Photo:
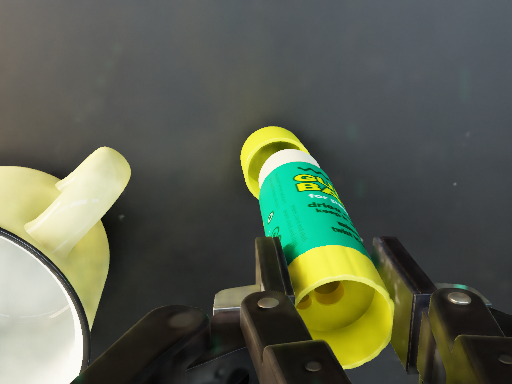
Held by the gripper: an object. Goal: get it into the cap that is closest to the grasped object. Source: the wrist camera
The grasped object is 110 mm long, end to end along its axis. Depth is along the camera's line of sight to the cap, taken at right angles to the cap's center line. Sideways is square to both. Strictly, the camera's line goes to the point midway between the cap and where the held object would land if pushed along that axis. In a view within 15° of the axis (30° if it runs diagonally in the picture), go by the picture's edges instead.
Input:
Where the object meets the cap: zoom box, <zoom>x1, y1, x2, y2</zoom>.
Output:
<zoom>190, 100, 390, 300</zoom>
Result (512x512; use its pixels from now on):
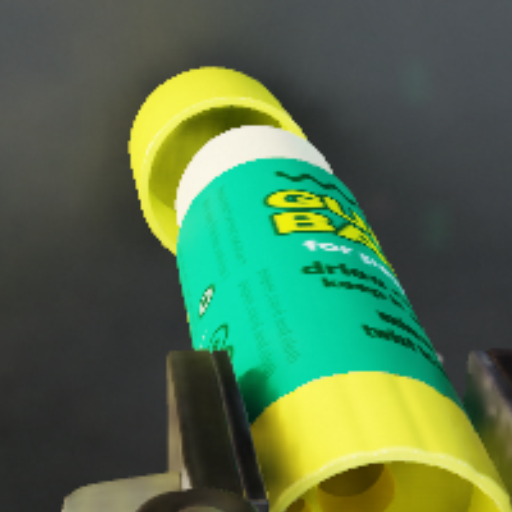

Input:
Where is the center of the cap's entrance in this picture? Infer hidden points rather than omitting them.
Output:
[228, 184]

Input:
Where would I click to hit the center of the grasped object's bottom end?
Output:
[253, 193]

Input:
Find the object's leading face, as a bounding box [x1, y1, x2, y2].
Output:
[180, 124, 325, 260]

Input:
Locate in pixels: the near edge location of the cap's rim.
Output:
[192, 114]

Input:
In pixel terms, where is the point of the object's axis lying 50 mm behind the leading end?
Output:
[297, 320]

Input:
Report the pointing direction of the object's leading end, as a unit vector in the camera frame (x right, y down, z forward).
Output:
[-0.07, -0.38, 0.92]

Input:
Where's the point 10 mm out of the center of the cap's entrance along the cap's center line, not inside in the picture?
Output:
[236, 200]

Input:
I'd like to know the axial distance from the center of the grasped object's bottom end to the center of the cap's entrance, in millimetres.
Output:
2 mm

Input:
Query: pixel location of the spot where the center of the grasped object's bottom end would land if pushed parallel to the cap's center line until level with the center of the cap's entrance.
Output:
[251, 190]

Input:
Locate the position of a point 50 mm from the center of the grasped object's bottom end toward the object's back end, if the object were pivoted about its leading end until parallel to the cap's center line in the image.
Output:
[306, 290]

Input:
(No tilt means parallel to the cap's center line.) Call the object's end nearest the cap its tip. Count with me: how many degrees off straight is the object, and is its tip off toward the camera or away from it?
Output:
4 degrees, toward the camera.

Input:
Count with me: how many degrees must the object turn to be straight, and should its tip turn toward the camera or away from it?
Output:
4 degrees, away from the camera.

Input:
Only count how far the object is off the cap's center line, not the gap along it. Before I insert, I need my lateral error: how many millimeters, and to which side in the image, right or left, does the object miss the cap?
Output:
3 mm, right

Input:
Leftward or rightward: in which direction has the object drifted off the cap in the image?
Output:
Rightward

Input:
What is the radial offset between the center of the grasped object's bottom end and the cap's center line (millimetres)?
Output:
4 mm
